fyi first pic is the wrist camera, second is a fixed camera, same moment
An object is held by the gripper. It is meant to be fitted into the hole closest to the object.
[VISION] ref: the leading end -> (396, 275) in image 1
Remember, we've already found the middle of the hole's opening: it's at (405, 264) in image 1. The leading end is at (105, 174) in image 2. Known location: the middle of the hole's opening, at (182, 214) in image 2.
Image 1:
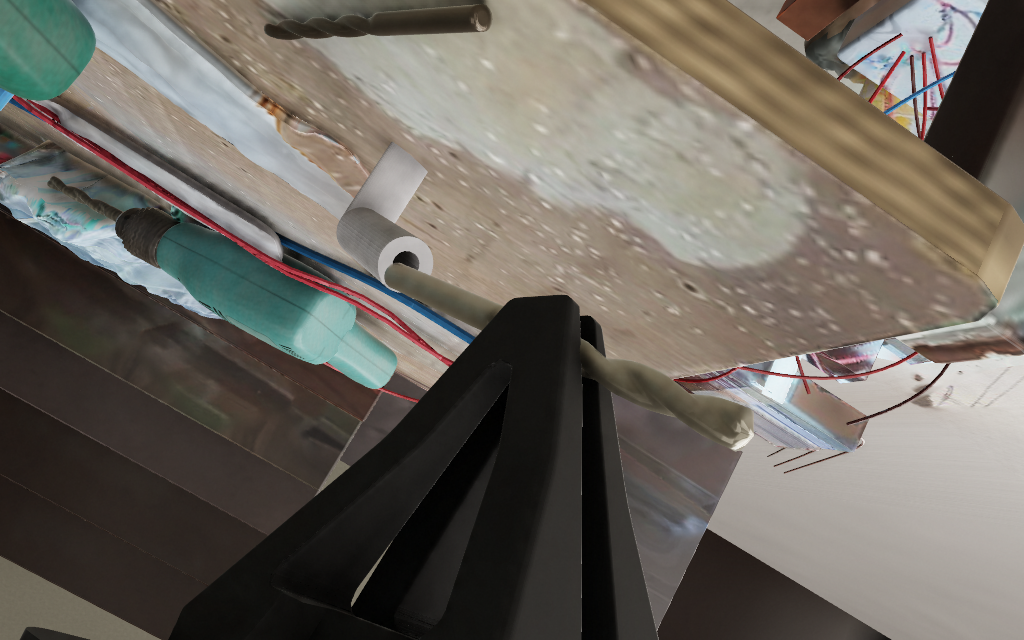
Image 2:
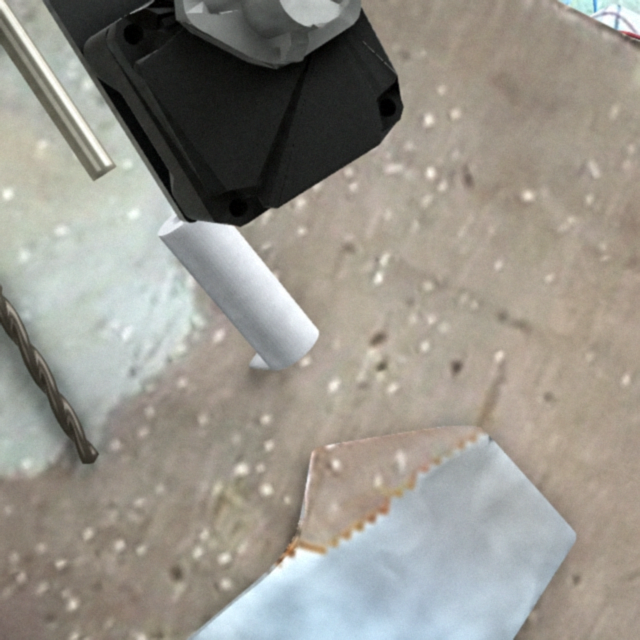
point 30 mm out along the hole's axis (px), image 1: (447, 295)
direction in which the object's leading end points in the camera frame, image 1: [-0.59, -0.26, 0.77]
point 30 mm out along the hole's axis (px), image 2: (97, 112)
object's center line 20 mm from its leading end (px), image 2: (52, 95)
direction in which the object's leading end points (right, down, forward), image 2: [0.53, 0.82, 0.22]
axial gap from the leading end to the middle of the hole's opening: 19.2 mm
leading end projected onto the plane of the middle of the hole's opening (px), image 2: (160, 239)
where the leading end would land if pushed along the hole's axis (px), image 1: (373, 257)
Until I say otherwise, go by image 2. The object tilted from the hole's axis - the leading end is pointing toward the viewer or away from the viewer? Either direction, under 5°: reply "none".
toward
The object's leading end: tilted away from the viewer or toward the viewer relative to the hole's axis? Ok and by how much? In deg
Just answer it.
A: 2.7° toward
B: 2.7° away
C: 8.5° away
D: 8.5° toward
D
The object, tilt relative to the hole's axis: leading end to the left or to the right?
left
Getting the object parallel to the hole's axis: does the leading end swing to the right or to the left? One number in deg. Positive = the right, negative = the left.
6.4
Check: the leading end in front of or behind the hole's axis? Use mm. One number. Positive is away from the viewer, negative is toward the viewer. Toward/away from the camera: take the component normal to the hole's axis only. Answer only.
-4.9
